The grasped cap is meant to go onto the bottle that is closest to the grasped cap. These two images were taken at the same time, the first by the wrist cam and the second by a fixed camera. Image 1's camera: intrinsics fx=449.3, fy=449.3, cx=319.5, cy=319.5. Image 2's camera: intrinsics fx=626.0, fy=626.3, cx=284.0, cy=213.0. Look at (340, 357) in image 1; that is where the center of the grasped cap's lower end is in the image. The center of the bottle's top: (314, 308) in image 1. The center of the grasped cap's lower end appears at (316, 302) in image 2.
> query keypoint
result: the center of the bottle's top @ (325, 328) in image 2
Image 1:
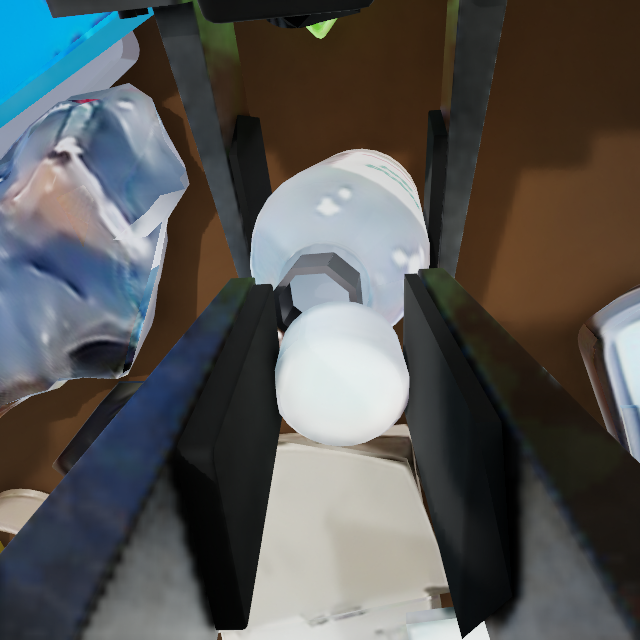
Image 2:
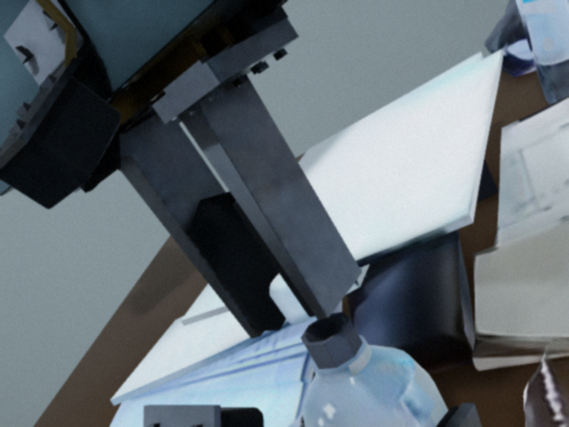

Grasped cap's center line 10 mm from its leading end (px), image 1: (340, 386)
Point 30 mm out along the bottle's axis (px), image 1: (275, 398)
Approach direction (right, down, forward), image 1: [0.16, -0.40, 0.90]
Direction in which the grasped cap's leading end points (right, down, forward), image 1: [0.03, -0.39, 0.92]
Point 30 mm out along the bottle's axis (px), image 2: (281, 248)
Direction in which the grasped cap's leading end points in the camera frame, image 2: [0.55, 0.81, 0.19]
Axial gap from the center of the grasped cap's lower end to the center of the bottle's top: 5.1 mm
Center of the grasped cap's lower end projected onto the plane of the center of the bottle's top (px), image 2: (323, 315)
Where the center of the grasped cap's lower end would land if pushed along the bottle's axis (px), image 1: (343, 344)
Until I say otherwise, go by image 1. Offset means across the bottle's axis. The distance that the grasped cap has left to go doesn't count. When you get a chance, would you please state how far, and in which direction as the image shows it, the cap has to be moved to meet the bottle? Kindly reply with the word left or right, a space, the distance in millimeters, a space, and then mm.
left 7.2 mm
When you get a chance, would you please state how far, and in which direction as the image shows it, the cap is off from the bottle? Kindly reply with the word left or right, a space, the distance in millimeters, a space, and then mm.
right 7.2 mm
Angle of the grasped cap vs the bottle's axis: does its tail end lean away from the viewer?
No
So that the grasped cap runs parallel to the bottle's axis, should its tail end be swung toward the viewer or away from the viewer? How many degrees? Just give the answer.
3° away
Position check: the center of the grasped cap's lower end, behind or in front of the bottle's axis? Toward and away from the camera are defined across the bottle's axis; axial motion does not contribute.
Behind
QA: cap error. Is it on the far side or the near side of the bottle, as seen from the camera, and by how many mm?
Far side, 5.3 mm
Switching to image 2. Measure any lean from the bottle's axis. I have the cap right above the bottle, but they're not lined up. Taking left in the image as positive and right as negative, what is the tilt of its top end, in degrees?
6°
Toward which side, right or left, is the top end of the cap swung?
left
